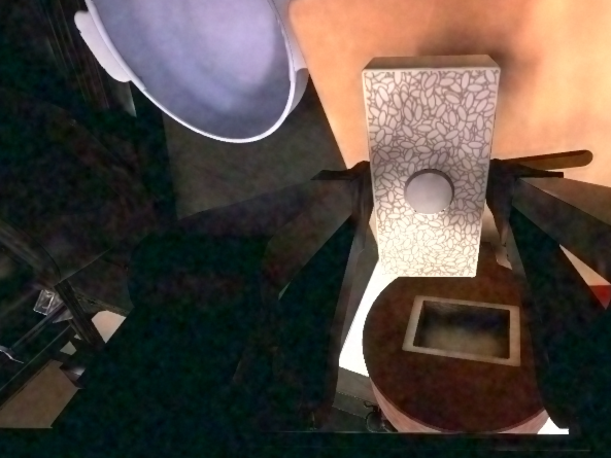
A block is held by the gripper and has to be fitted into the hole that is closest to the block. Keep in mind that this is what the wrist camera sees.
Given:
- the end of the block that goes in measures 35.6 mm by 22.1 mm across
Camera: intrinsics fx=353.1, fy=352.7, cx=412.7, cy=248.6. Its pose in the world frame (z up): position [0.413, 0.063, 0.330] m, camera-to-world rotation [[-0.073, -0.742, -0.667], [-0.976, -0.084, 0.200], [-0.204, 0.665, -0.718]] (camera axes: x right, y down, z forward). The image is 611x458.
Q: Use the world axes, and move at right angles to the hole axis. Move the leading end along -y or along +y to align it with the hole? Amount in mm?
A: -y, 15.7 mm

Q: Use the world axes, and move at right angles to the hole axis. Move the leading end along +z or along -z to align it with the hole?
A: +z

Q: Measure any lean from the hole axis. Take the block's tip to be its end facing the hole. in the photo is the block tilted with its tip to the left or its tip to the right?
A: left

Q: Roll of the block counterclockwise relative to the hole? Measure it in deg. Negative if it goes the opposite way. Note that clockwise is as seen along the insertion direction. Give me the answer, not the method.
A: 10.1

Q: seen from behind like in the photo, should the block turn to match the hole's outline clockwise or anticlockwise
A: clockwise

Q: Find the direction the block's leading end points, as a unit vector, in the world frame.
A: [-0.99, 0.04, 0.12]

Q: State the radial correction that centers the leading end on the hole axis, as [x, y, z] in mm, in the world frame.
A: [0.0, -15.7, 14.5]

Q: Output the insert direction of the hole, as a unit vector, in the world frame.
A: [-1.00, 0.00, 0.00]

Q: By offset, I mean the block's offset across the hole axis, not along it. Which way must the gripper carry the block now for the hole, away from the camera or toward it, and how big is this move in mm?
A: Toward the camera, 16.8 mm.

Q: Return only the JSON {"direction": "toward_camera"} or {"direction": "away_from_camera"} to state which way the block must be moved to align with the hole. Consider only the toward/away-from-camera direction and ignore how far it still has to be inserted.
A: {"direction": "toward_camera"}

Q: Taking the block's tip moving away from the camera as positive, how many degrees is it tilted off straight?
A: -6.3°

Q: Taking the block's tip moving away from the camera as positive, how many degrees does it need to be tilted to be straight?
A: 6.3°

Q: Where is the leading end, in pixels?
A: (427, 259)

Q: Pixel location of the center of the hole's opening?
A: (462, 327)

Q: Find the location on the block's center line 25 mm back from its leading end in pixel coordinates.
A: (428, 203)

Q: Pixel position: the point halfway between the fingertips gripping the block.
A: (428, 168)

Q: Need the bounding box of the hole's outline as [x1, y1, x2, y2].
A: [412, 300, 510, 359]

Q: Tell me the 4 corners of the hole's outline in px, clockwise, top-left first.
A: (423, 300), (510, 309), (509, 359), (412, 345)

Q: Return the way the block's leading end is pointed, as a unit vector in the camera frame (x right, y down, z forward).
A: [0.01, 0.81, 0.58]

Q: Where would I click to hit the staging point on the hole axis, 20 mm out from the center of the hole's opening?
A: (463, 294)

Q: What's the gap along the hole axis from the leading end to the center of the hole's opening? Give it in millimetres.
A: 21.9 mm

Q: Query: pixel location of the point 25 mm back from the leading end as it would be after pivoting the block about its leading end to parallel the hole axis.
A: (424, 207)

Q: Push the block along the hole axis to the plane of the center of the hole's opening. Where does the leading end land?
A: (430, 295)
